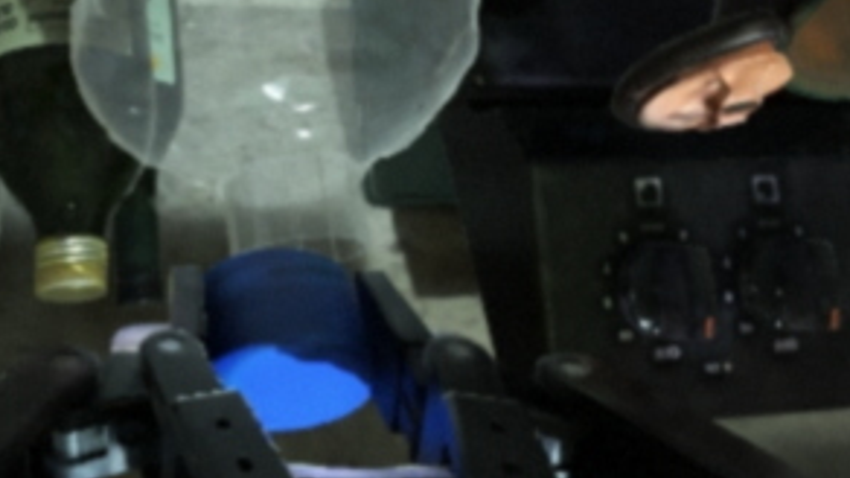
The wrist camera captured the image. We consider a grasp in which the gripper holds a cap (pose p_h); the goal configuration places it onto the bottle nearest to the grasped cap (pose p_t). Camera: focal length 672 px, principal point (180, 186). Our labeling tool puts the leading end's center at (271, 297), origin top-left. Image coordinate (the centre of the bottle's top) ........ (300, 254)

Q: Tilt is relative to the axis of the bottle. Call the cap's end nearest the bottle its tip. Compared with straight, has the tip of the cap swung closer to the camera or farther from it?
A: farther

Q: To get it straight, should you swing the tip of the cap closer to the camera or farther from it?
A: closer
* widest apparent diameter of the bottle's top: 139 px
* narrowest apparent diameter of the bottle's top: 32 px
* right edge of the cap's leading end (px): (354, 287)
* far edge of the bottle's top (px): (300, 269)
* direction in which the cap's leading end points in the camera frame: [-0.01, -0.71, 0.70]
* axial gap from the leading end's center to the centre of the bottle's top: 0.0103 m
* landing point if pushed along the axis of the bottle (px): (266, 258)
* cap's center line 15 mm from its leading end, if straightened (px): (278, 356)
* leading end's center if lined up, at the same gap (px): (305, 293)
